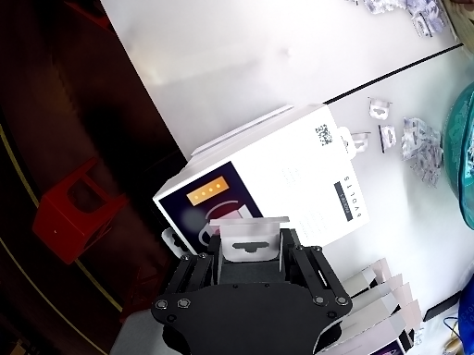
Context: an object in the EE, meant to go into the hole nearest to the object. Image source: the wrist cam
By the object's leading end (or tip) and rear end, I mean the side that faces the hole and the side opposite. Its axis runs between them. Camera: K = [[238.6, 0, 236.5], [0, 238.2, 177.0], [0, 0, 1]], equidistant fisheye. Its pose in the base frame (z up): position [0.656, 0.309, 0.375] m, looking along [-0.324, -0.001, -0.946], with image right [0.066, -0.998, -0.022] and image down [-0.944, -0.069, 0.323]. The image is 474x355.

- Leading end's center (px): (251, 260)
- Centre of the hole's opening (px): (252, 261)
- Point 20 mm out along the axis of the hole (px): (251, 239)
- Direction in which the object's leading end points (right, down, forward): [0.06, 0.95, 0.29]
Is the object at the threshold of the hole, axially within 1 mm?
Yes
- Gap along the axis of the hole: 0.6 mm
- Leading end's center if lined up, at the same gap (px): (252, 261)
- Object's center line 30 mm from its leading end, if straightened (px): (249, 225)
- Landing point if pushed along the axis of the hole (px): (251, 261)
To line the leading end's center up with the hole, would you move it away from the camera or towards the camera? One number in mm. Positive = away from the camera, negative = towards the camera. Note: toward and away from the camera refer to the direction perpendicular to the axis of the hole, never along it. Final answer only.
-0.4
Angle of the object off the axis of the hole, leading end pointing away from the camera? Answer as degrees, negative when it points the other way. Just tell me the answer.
-2
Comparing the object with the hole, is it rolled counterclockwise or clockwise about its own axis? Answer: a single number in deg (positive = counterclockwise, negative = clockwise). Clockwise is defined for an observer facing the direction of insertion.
-1
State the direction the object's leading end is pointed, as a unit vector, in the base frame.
[-0.99, -0.12, 0.03]
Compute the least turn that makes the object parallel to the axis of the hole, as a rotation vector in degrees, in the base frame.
[0, -2, 1]
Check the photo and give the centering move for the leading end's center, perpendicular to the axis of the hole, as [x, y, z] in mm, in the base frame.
[0.1, -0.7, 0.4]
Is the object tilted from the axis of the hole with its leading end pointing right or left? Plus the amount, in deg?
Left, 1°
